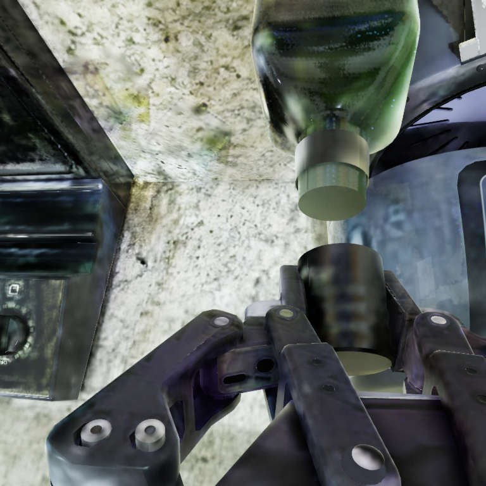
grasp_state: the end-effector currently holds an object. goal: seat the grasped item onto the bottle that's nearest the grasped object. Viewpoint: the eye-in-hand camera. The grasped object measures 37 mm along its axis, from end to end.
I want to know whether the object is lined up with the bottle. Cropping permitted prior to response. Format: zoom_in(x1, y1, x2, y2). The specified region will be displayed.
zoom_in(180, 130, 460, 410)
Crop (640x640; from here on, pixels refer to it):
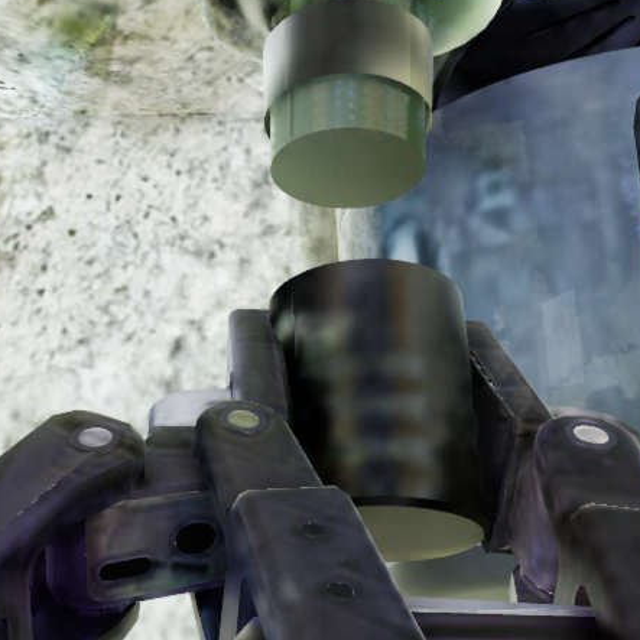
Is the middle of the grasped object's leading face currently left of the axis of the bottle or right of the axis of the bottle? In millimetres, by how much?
right, 2.8 mm
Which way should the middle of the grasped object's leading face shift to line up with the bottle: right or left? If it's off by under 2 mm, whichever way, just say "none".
left
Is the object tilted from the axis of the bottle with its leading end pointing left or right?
left
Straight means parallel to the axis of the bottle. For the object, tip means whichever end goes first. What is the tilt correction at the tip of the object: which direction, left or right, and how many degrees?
Right, 3°
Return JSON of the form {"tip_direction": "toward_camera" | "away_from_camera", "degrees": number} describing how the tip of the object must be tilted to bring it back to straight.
{"tip_direction": "toward_camera", "degrees": 4}
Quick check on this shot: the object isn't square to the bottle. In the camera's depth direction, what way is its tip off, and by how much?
Away from the camera, 4°
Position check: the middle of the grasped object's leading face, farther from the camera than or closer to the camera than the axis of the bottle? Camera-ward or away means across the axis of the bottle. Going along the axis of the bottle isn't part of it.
closer
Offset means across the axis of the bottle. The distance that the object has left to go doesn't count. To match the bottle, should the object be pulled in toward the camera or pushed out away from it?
Pushed out
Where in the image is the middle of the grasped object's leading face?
[363, 307]
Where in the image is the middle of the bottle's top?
[346, 171]
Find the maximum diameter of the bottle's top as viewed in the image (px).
156 px
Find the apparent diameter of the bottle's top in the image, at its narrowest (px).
82 px
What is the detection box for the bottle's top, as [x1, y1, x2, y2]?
[269, 127, 426, 209]
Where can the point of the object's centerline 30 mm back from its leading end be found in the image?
[375, 486]
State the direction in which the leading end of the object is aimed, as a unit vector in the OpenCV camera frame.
[0.06, -0.85, 0.52]
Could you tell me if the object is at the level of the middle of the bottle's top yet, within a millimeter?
no
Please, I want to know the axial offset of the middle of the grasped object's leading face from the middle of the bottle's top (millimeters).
28.9 mm
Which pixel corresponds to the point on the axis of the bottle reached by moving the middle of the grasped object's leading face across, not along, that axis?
[346, 317]
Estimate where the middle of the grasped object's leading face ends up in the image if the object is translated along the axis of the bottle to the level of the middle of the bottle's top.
[362, 158]
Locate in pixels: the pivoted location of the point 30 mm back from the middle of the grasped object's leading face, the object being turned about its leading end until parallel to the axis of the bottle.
[365, 490]
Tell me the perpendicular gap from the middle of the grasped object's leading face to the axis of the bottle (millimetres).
5.0 mm
